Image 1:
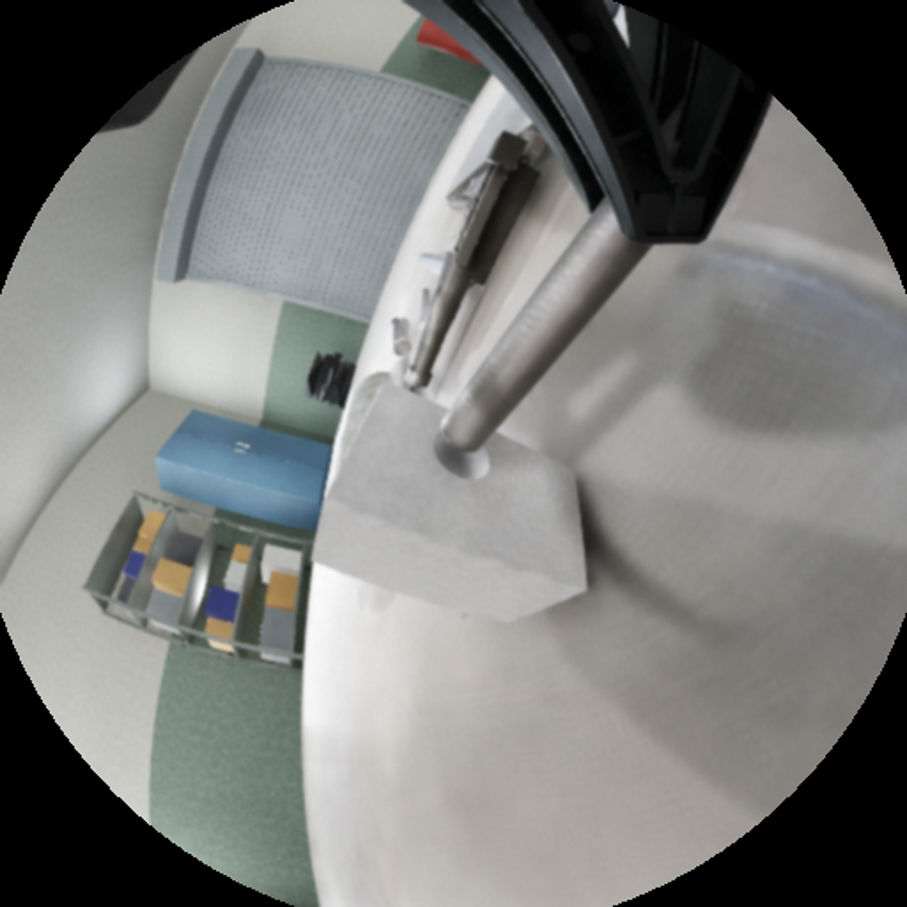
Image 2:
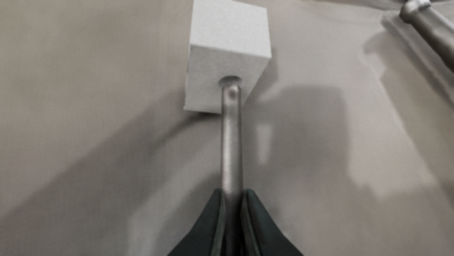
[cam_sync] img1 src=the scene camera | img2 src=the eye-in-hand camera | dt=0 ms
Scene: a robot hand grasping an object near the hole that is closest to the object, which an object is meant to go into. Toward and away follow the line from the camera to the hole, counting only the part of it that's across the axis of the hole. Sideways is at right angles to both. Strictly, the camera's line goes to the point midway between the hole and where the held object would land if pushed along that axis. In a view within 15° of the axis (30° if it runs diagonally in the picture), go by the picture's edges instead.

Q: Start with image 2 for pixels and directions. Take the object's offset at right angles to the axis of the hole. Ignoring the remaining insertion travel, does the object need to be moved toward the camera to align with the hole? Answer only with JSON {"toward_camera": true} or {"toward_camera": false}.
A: {"toward_camera": false}

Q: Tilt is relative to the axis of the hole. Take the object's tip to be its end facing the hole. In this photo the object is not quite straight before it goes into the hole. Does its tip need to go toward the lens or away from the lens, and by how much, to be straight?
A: Away from the lens, 3°
